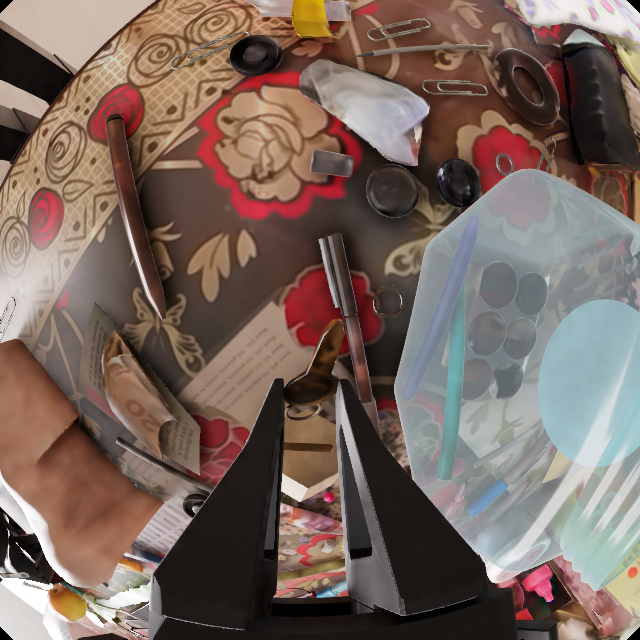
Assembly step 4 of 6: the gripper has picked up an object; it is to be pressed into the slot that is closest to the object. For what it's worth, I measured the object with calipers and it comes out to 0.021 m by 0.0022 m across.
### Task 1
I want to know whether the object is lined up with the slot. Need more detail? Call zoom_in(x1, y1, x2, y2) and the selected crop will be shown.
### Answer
zoom_in(170, 270, 390, 490)
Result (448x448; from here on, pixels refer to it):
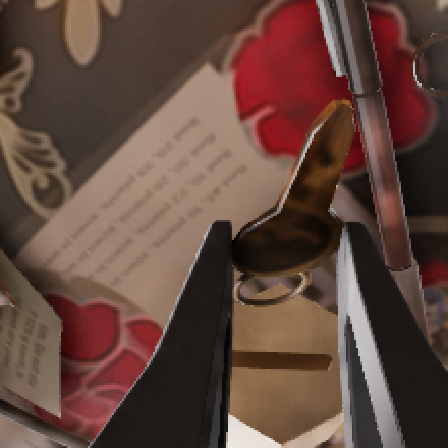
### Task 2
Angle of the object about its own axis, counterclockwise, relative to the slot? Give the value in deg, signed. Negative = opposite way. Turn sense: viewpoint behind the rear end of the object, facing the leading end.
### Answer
+12
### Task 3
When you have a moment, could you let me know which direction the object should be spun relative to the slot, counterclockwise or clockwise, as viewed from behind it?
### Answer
Clockwise
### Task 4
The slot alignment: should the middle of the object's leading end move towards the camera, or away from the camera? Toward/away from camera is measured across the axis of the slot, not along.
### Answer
Towards
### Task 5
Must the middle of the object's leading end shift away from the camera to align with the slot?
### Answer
No
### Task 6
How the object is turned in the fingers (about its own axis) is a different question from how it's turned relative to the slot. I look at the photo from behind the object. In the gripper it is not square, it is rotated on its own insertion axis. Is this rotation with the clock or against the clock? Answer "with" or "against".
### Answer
against
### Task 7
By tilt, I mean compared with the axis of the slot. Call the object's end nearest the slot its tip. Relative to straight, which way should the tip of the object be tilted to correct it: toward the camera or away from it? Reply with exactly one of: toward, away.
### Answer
away
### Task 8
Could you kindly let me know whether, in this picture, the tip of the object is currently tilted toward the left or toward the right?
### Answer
The tip is tilted toward the left.
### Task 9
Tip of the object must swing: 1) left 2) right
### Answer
2
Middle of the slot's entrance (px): (280, 360)
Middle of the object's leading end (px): (264, 304)
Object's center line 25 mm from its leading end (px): (292, 233)
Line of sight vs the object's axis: 32°
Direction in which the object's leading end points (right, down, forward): [-0.24, 0.74, 0.63]
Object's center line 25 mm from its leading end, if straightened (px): (276, 244)
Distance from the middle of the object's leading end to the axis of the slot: 9 mm
